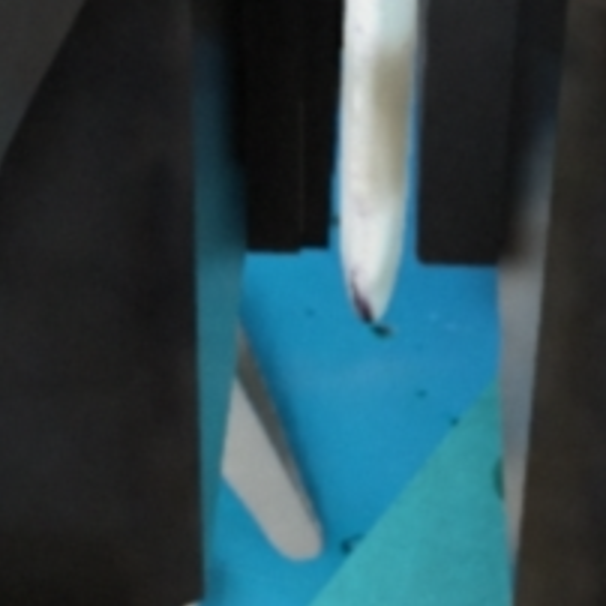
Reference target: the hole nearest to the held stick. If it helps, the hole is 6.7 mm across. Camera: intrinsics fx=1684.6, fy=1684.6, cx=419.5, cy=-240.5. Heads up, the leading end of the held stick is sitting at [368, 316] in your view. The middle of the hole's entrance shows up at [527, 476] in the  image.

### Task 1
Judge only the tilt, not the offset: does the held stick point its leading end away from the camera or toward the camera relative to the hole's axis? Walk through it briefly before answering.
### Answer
If it were straight, the held stick would be seen about 41° from end-on
It's seen about 37° from end-on
Its rear end leans 41 - 37 = 4° toward the camera, so its leading end points away from the camera
Answer: Away
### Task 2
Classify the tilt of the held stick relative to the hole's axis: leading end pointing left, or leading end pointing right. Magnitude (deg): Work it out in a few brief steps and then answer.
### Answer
Leading end at [368, 316]
30 mm back along its center line: [378, 99]
If it were straight, that would be at [321, 89]
The difference has a component of 54.5 px right
At about 11.39 px/mm, that's 54.5 / 11.39 = 4.8 mm
Its rear end leans asin(4.8 / 30) = 9° that way, so its leading end points left
Answer: 9 degrees left
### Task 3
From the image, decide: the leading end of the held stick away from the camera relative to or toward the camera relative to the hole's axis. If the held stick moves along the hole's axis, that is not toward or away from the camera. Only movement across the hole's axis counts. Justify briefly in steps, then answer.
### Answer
Leading end at [368, 316], hole at [527, 476]
Gap along the axis ≈ 8.2 mm
Pushed straight in, it lands at [380, 370]
Its miss has a component of 131.9 px away from the camera
Scale that way ≈ 8.86 px/mm
Offset = 131.9 / 8.86 = 14.9 mm
Answer: Away
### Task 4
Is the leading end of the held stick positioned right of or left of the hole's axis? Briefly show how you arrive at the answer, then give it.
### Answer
Leading end at [368, 316], hole at [527, 476]
Gap along the axis ≈ 8.2 mm
Pushed straight in, it lands at [380, 370]
Its miss has a component of 126.2 px left
Scale that way ≈ 10.36 px/mm
Offset = 126.2 / 10.36 = 12.2 mm
Answer: Left
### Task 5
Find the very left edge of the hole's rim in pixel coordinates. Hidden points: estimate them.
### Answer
[491, 483]
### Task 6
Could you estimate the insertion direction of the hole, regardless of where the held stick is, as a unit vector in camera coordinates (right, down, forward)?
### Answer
[0.12, 0.84, 0.53]
